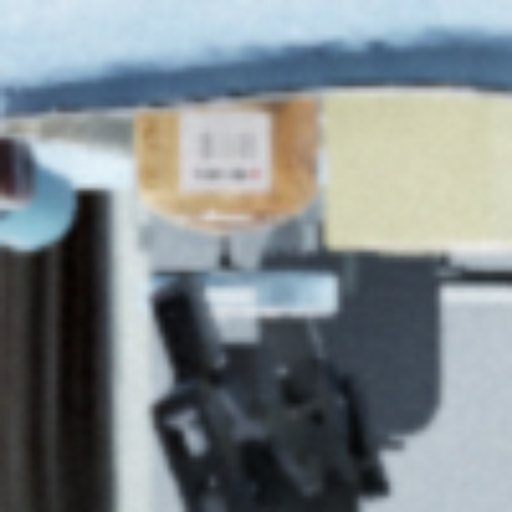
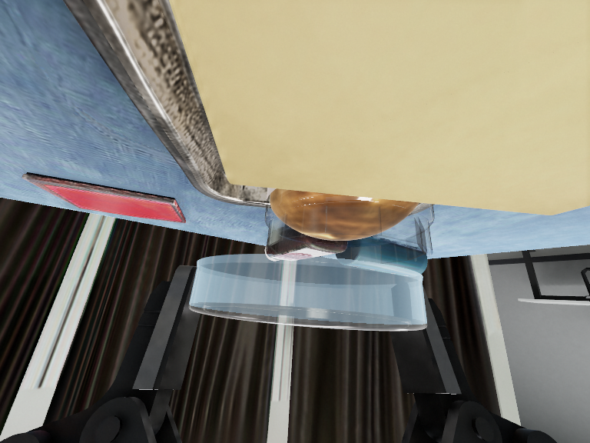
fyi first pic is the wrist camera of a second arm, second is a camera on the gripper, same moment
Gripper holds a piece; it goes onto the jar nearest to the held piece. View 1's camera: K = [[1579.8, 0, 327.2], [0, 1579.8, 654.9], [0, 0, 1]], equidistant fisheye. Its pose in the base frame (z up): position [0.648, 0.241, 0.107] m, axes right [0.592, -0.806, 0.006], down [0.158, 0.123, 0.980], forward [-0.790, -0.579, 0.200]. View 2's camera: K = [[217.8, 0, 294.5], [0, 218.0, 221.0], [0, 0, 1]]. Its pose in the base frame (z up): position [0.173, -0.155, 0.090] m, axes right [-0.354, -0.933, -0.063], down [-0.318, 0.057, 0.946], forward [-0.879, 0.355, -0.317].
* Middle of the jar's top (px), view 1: (226, 251)
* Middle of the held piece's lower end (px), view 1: (237, 279)
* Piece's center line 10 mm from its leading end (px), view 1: (238, 303)
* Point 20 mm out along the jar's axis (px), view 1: (226, 296)
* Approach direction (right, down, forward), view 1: [-0.01, -0.98, -0.20]
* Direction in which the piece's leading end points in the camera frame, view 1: [-0.02, -0.98, -0.18]
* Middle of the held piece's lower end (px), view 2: (305, 275)
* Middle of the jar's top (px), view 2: (342, 253)
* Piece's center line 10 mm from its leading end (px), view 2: (304, 301)
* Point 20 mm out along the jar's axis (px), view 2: (342, 294)
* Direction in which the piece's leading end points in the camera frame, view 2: [0.07, -0.94, 0.34]
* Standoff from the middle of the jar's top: 14 mm
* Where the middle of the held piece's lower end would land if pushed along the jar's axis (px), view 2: (307, 242)
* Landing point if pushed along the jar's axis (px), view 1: (237, 247)
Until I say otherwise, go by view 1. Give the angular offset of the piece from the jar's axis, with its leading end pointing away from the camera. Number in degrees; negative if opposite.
1.0
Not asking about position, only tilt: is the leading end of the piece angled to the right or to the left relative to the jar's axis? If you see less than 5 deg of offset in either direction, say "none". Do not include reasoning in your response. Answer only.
none
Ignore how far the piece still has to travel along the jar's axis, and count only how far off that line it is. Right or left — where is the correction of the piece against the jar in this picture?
Left
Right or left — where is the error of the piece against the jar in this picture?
Right
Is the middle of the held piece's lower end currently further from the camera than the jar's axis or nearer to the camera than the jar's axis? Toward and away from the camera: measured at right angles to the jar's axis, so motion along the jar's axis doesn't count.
Nearer
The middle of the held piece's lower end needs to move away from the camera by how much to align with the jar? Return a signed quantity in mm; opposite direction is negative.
27
